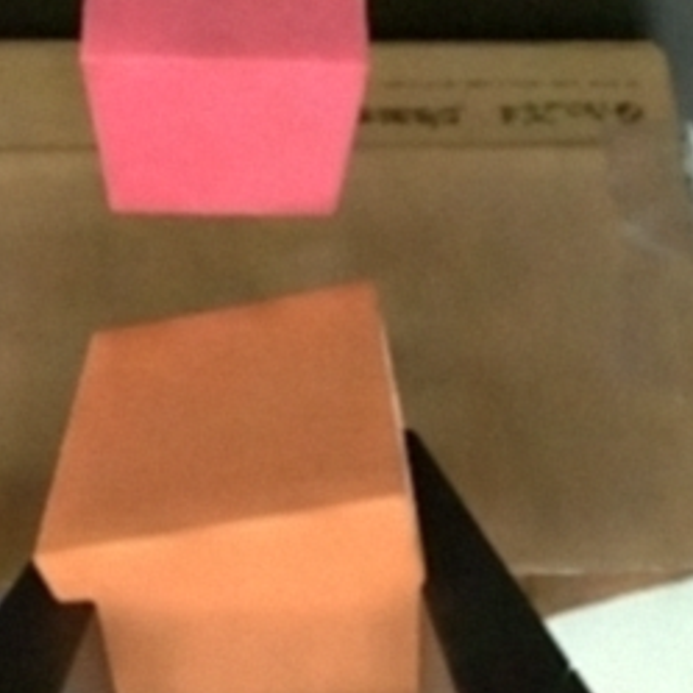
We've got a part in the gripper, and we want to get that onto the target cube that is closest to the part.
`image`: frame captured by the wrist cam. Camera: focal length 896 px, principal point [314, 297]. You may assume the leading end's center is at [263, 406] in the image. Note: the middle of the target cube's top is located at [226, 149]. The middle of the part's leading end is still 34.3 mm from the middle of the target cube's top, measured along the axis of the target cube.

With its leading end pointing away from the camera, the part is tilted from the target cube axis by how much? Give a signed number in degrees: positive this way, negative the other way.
29.7
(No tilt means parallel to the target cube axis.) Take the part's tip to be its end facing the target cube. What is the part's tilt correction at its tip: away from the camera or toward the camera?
The tip needs 29.7° toward the camera.
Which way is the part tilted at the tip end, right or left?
Right
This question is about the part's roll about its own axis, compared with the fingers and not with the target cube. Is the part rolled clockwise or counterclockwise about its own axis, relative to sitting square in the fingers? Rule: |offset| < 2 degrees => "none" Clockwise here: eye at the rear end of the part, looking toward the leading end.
counterclockwise
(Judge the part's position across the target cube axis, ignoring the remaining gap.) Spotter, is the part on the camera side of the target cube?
No
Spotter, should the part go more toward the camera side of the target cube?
Yes
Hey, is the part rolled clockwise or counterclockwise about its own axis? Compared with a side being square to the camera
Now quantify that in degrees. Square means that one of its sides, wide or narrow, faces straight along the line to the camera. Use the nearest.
counterclockwise, 13.9 degrees
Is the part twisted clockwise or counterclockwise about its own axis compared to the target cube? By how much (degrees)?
counterclockwise, 16.4 degrees
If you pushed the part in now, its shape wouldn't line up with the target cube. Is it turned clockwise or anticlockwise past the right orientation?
It's turned anticlockwise past it.
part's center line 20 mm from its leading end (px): [262, 525]
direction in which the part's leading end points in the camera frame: [-0.04, -0.58, 0.81]
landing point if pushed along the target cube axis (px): [260, 185]
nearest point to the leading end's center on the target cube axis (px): [224, 383]
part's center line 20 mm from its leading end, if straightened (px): [265, 561]
